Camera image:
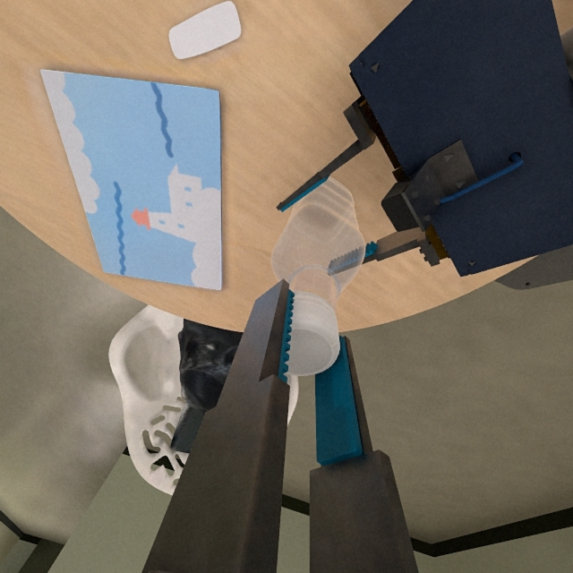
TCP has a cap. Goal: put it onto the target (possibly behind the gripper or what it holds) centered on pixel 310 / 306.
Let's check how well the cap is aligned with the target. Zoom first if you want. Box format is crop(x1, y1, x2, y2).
crop(260, 220, 390, 350)
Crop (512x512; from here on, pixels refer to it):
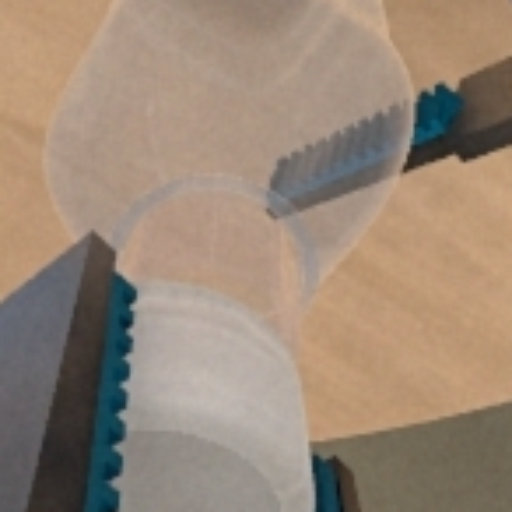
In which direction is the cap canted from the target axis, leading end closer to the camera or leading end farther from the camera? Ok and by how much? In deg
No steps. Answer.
Closer, 1°
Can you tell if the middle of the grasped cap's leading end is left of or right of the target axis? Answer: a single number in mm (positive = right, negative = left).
-4.5
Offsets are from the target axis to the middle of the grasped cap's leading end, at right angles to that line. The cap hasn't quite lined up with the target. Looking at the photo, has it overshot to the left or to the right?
It has overshot to the left.
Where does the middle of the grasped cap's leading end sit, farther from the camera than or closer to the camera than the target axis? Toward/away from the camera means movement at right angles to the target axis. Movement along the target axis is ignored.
Closer
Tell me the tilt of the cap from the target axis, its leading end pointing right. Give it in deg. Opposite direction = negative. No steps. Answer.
-4
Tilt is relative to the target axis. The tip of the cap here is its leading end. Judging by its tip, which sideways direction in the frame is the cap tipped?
Left
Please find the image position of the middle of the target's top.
(200, 340)
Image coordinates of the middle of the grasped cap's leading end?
(159, 382)
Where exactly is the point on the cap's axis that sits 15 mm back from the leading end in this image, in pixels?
(155, 474)
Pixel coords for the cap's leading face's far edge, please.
(149, 476)
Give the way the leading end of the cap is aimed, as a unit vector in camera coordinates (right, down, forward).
[0.07, -0.56, 0.83]
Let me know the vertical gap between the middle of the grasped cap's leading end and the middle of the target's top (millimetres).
18.4 mm
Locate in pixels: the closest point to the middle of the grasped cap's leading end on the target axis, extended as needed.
(191, 431)
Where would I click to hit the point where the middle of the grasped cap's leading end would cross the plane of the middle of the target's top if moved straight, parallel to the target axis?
(173, 294)
